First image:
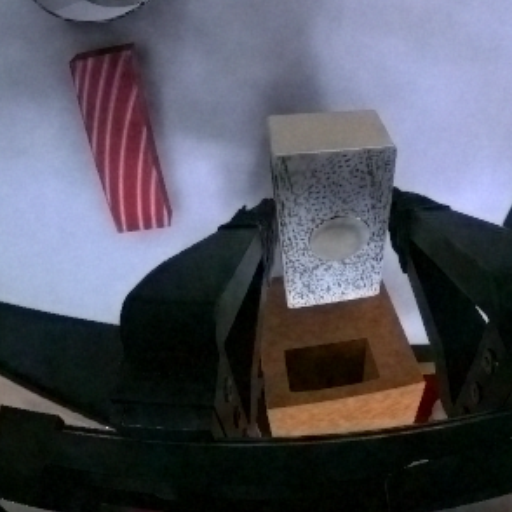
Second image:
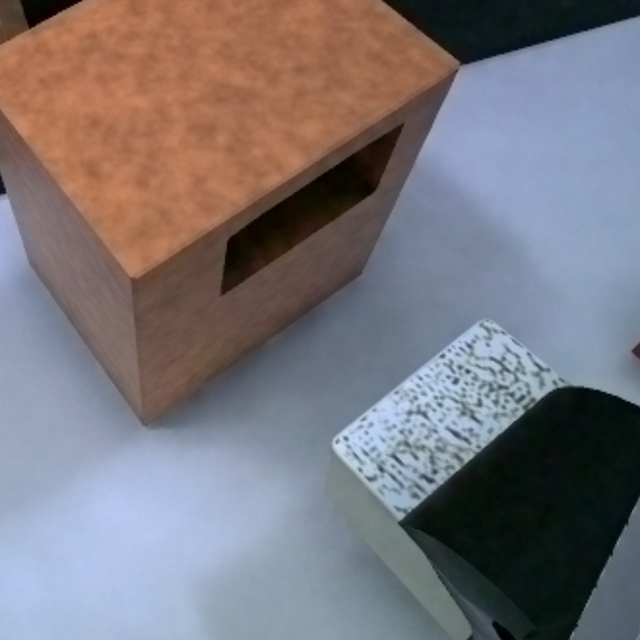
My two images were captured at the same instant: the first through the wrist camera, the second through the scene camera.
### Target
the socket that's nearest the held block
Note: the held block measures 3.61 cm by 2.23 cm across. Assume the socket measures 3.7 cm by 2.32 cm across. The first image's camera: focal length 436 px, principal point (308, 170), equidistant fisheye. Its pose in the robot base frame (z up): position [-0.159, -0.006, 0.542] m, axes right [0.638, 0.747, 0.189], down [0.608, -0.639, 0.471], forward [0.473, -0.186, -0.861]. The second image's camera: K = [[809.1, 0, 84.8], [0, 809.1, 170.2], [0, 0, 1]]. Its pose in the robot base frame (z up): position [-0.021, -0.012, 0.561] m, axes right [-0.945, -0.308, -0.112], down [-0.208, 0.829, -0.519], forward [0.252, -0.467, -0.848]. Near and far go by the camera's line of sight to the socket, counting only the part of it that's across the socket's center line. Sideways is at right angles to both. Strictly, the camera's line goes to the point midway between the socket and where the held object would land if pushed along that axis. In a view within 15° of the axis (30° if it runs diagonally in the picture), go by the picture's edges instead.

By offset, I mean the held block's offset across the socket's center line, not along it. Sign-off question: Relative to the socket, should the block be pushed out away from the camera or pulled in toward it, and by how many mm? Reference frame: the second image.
In toward the camera, 16.6 mm
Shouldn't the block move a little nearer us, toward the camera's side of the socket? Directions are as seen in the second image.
Yes
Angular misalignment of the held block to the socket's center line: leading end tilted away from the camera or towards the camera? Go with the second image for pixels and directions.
Away
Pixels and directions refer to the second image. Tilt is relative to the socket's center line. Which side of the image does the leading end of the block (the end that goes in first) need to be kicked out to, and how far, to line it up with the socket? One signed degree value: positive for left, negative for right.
-5°
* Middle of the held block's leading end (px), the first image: (329, 281)
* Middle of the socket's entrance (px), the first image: (330, 364)
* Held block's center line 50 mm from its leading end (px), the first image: (328, 187)
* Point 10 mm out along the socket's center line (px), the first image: (330, 350)
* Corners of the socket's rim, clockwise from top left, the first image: (283, 349), (366, 337), (380, 379), (290, 394)
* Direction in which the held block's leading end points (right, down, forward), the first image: [0.03, 0.79, 0.62]
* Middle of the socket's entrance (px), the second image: (309, 211)
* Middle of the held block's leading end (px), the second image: (400, 403)
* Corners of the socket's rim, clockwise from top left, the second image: (228, 236), (406, 118), (375, 191), (219, 297)
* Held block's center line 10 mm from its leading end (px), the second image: (448, 449)
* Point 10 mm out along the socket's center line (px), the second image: (351, 254)
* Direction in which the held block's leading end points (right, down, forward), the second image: [-0.55, -0.58, 0.61]
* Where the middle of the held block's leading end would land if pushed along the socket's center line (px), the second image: (281, 271)
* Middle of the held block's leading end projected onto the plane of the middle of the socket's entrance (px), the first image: (329, 329)
